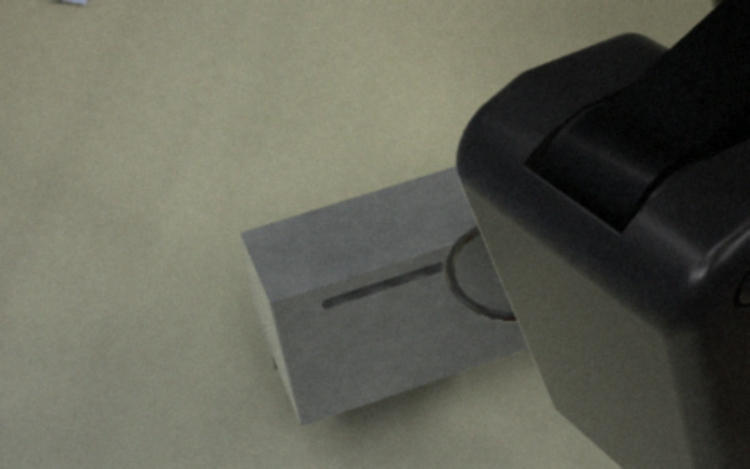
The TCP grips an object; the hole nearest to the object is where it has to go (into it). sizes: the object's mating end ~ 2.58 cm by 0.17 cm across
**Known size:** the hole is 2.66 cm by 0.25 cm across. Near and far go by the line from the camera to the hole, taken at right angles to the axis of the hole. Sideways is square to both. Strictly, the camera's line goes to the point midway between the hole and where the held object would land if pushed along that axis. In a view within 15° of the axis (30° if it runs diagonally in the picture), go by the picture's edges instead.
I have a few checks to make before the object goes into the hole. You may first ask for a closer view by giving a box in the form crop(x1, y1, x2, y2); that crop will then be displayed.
crop(200, 0, 620, 420)
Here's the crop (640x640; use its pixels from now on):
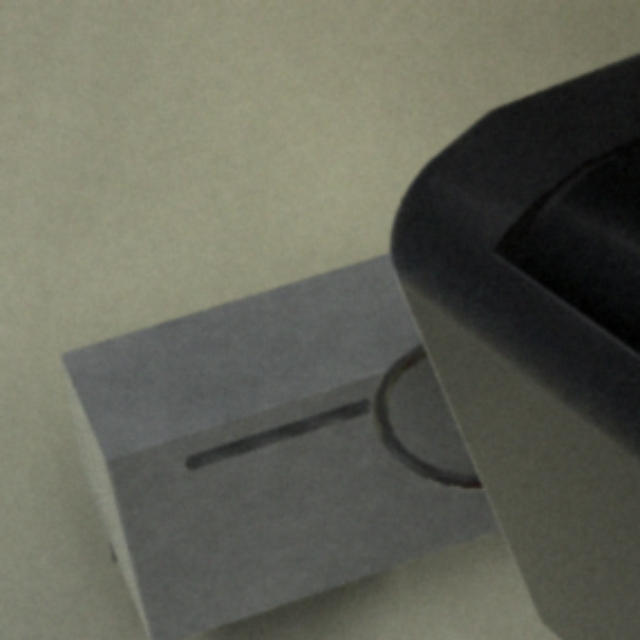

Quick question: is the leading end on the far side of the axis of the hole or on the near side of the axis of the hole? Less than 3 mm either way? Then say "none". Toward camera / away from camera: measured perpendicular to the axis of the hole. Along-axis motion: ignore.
none

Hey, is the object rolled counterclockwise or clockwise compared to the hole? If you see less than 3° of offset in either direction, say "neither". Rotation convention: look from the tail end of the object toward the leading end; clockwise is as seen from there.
neither

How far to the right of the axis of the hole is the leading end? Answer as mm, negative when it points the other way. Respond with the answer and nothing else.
+19.0

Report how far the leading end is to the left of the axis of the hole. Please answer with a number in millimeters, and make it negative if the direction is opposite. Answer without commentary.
-19.0

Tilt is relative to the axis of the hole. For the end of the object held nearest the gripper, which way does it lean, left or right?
right

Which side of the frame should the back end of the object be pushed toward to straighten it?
Left

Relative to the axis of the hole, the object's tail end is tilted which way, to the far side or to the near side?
far side

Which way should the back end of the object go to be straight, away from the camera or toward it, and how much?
Toward the camera, 18 degrees.

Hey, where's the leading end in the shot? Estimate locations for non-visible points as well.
x=401, y=357

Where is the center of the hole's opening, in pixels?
x=279, y=434

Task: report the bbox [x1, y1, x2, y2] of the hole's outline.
[183, 397, 373, 472]

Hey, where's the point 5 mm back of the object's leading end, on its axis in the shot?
x=429, y=377

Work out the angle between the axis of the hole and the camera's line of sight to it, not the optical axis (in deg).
40

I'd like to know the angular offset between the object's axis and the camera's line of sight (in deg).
61

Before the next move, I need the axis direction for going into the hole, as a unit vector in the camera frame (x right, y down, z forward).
[-0.32, -0.53, 0.79]

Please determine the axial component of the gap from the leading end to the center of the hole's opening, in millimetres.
2.7

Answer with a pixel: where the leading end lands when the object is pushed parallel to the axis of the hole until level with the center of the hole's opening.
x=394, y=346

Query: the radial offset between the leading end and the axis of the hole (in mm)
19.2
